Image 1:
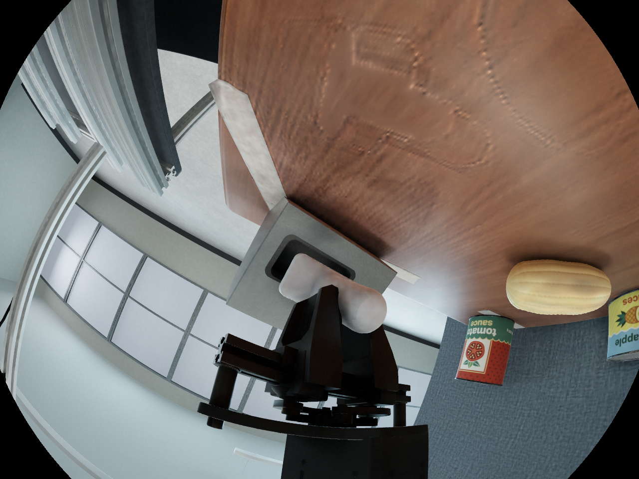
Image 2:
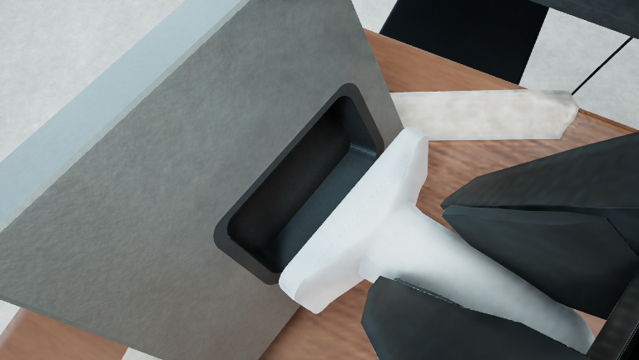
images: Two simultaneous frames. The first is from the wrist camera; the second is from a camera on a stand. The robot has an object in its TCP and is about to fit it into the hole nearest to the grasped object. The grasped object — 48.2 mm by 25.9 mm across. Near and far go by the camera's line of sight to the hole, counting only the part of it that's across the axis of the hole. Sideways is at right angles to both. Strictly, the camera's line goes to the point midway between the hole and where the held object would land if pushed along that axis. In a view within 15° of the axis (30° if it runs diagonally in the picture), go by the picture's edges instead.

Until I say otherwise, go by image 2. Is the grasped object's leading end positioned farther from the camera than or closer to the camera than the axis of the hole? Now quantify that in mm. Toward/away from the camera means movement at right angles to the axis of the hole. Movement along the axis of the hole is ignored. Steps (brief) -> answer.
Image 2: leading end at (354, 216), hole at (311, 186)
Image 1: leading end at (320, 288), hole at (312, 273)
Let g be the gap along the axis, d the offset away from image 2's camera, and s the offset downward in image 2
s ≈ 1.7 mm
In image 2 it looks 12.9 mm out along the axis: 0.71 g + 0.7 d - 0.01 s = 12.9
In image 1 it looks 10.2 mm out along the axis: 0.45 g - 0.68 d + 0.59 s = 10.2
Solving: g = 19.1 mm, d = -0.9 mm
Final answer: Closer, 0.9 mm
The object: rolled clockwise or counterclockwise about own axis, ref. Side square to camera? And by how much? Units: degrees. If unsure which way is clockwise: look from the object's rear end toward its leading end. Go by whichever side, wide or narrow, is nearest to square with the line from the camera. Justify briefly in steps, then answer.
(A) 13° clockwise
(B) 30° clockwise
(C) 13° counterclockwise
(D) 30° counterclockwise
Across its leading end, its midline runs from (290, 293) to (411, 147)
Square to the camera, that would run from (298, 296) to (409, 138)
So it's rolled about 13° clockwise
Final answer: A
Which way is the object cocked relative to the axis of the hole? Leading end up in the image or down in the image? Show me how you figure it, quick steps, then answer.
Leading end at (354, 216)
30 mm back along its center line: (463, 294)
If it were straight, that would be at (463, 277)
The difference has a component of 16.6 px down in the image
At about 4.94 px/mm, that's 16.6 / 4.94 = 3.4 mm
Its rear end leans asin(3.4 / 30) = 7° that way, so its leading end points up in the image
Final answer: Up
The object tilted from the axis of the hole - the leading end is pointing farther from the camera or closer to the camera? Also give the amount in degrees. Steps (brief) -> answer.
If it were straight, the object would be seen about 53° from end-on
It's seen about 70° from end-on
Its rear end leans 70 - 53 = 17° farther from the camera, so its leading end points closer to the camera
Final answer: Closer, 17°
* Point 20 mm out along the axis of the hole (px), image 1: (319, 287)
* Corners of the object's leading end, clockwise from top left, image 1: (297, 250), (359, 285), (341, 321), (275, 291)
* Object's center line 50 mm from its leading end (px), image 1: (370, 313)
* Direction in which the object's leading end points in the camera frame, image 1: [-0.40, -0.03, 0.92]
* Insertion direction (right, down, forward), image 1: [-0.22, -0.27, 0.94]
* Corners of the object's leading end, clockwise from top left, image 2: (410, 118), (412, 171), (304, 303), (271, 281)
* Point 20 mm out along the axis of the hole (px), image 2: (362, 213)
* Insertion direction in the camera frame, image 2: [-0.64, -0.32, 0.69]
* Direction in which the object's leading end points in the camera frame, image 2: [-0.73, -0.50, 0.47]
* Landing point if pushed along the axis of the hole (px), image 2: (306, 190)
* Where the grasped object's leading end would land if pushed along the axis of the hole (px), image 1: (314, 275)
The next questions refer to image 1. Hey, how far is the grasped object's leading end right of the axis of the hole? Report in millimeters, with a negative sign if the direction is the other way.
0.6
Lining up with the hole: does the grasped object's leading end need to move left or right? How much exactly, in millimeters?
Left, 0.6 mm
